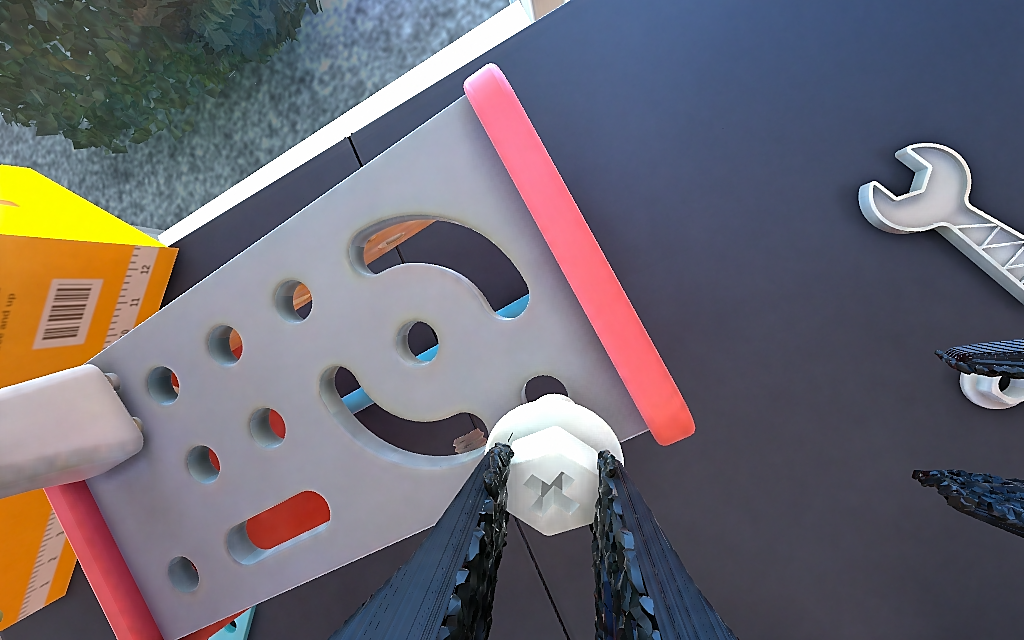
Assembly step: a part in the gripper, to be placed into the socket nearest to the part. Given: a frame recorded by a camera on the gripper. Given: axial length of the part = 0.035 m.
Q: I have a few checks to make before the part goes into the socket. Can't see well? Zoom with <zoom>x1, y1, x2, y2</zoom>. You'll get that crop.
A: <zoom>440, 320, 650, 530</zoom>
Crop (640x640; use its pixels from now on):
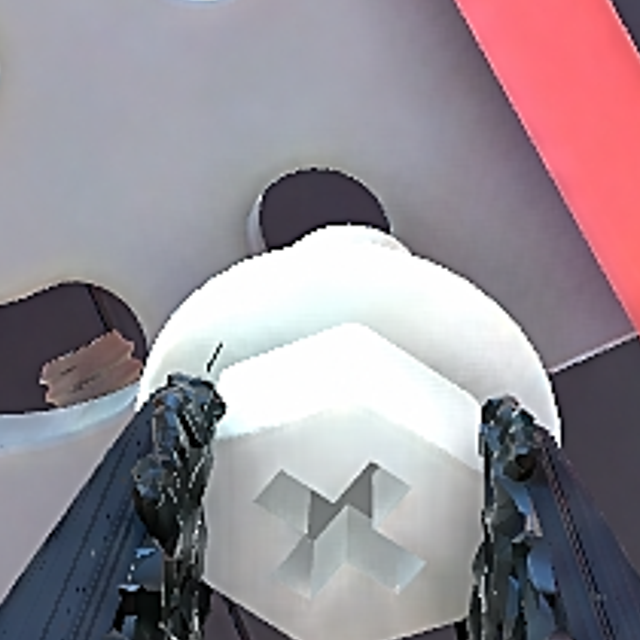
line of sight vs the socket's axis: 16°
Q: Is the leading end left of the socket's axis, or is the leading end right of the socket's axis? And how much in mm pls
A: right, 4.6 mm
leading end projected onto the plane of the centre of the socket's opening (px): [356, 267]
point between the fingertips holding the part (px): [344, 447]
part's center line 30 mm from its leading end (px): [346, 480]
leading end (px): [352, 280]
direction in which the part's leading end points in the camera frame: [0.13, -0.28, 0.95]
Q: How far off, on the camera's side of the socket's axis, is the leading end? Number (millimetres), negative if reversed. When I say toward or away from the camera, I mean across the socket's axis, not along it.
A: -1.2
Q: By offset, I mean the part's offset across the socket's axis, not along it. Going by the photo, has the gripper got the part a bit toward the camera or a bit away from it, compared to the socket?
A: A bit away from the camera, 1.2 mm.
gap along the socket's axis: 4.6 mm
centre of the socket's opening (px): [317, 241]
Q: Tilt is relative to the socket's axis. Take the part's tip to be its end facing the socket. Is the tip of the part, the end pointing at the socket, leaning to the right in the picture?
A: No
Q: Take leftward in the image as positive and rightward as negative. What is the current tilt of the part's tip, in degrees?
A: 7°
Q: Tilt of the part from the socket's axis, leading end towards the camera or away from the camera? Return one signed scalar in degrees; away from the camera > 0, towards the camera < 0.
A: -11
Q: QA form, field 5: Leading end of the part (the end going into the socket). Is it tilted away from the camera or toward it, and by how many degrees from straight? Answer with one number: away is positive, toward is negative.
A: -11°
